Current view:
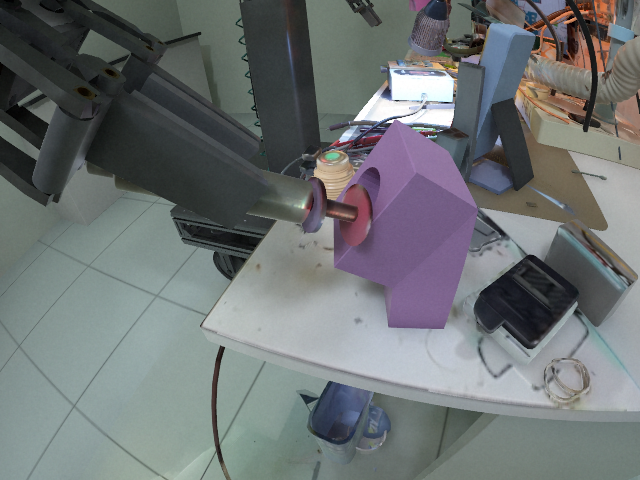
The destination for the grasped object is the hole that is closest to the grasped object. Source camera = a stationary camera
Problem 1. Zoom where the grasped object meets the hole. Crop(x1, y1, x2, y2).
crop(200, 120, 380, 300)
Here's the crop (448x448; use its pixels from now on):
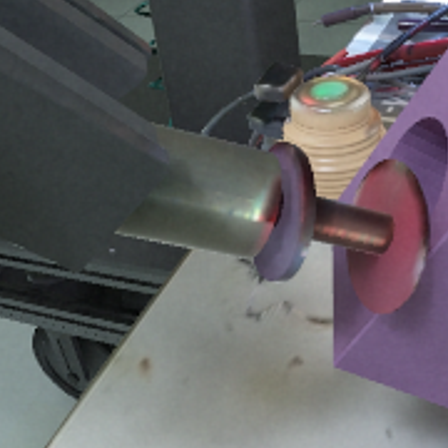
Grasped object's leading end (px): (393, 236)
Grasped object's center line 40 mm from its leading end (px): (197, 191)
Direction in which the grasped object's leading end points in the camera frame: [0.89, 0.16, 0.42]
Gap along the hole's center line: 2.9 mm
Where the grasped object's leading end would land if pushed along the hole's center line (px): (405, 242)
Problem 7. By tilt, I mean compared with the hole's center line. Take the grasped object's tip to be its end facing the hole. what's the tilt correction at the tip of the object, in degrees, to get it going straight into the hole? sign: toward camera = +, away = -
+8.1°
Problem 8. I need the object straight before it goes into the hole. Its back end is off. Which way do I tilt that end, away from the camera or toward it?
Away from the camera.
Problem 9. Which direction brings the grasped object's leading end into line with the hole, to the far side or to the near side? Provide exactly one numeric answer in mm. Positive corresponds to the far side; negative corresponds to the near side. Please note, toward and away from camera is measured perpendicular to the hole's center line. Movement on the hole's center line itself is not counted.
+11.0
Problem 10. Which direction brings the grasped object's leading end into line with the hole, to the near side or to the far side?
Far side
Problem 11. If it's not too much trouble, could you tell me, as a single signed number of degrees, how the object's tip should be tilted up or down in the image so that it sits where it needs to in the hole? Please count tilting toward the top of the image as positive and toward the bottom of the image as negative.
-8.7°
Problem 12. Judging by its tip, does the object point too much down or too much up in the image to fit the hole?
up
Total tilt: 11.9 degrees
